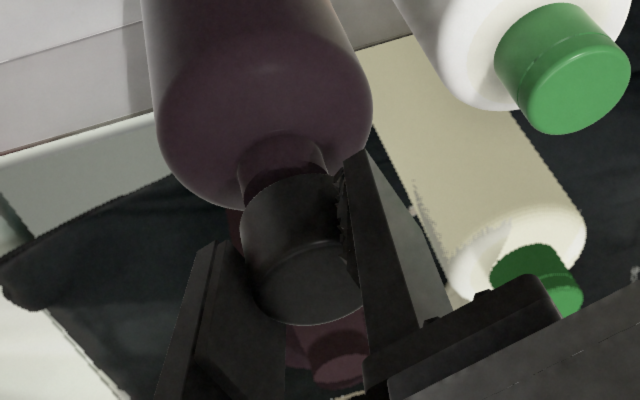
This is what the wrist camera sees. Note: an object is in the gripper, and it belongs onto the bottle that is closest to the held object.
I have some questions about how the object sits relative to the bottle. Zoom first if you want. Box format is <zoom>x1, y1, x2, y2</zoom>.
<zoom>160, 90, 400, 330</zoom>
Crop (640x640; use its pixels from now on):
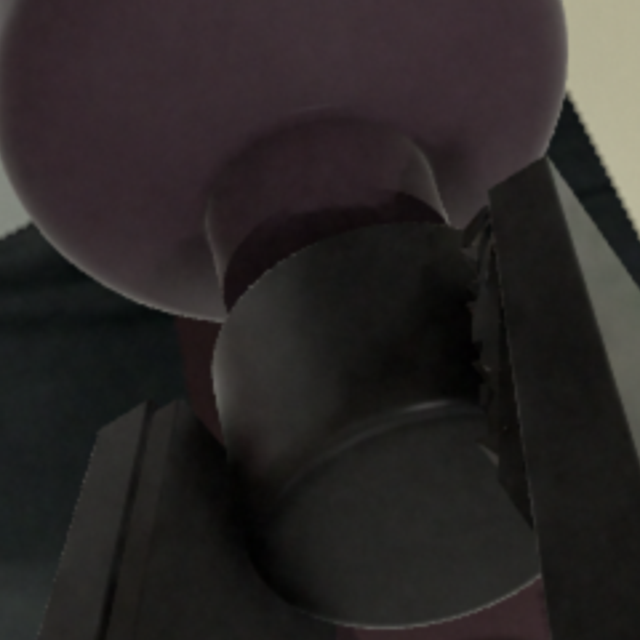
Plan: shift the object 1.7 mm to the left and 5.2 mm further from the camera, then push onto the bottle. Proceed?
No. Swing the object's rear end 2° further from the camera, pivoting on its leading end. Then make that move, and push it straight on.
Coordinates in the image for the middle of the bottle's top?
[341, 276]
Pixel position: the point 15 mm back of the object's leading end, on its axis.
[411, 459]
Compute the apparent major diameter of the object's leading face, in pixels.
338
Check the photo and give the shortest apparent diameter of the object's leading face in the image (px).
230
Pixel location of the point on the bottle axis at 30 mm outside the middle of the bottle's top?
[404, 490]
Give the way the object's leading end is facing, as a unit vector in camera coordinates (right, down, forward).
[-0.22, -0.68, 0.70]
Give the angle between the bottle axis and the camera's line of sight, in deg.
47
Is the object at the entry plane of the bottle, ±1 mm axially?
No
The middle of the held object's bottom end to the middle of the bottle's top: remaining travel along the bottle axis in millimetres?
16.0 mm
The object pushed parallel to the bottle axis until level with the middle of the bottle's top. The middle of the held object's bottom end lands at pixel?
[346, 239]
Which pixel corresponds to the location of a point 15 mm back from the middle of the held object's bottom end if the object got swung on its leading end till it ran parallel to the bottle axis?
[414, 462]
